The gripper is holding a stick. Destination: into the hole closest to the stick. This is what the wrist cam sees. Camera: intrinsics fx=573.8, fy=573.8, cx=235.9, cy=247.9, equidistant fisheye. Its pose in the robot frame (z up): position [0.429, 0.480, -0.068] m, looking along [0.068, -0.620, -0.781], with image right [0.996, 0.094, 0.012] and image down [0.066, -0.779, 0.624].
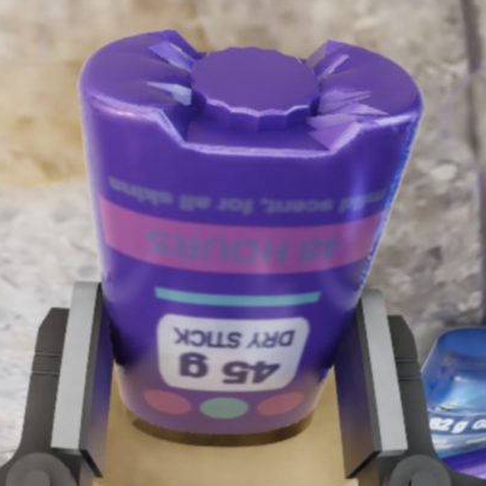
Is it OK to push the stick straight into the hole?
Not yet. Tilt the stick's back end 9° away from the viewer, pivoting on its leading end. Shift the stick 2.4 mm away from the viewer. Then push it straight in.

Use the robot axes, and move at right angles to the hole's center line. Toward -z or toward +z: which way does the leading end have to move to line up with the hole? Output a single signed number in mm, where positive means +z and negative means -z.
-2.3

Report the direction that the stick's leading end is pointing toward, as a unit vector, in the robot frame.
[0.02, -0.99, -0.16]

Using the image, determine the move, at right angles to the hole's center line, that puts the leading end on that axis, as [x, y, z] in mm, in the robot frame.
[0.6, 0.0, -2.3]

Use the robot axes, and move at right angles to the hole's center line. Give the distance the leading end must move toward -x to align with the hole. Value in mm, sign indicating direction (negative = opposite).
-0.6

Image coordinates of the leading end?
(220, 385)

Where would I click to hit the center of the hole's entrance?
(219, 402)

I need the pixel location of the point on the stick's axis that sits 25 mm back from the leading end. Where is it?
(226, 332)

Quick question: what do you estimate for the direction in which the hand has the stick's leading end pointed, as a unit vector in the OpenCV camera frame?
[-0.08, 0.67, 0.74]

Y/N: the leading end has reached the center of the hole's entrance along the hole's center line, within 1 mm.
No

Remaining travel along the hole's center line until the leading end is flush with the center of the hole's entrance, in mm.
11.0 mm

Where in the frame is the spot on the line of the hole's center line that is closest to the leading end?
(222, 378)

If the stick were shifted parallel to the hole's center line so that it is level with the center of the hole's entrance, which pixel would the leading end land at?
(217, 409)
